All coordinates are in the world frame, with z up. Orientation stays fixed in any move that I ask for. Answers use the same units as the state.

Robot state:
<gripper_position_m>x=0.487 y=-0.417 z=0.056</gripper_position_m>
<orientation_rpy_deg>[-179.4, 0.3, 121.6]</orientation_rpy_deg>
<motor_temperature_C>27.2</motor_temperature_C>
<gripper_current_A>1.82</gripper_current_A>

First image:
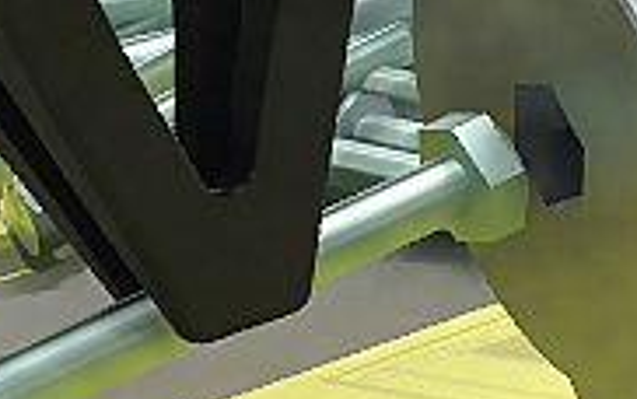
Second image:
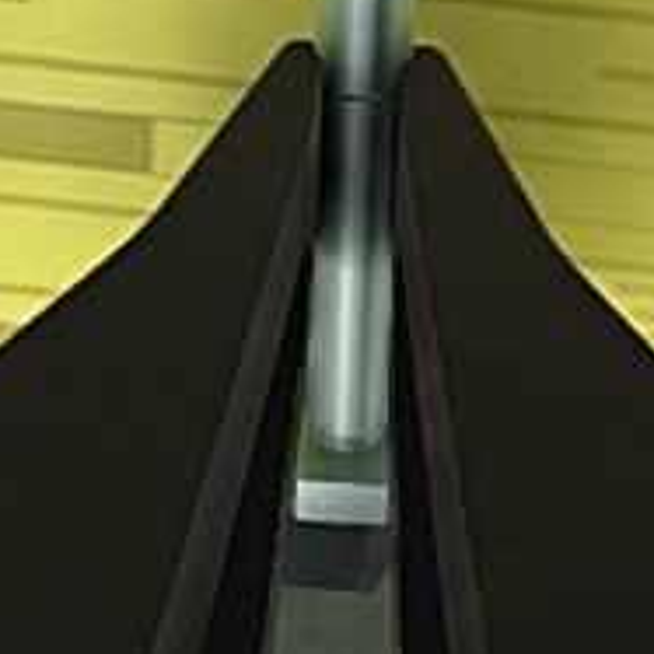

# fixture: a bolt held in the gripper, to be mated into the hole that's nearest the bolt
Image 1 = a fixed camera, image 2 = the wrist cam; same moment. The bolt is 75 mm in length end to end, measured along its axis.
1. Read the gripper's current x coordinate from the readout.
0.487 m
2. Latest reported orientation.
[-179.4, 0.3, 121.6]
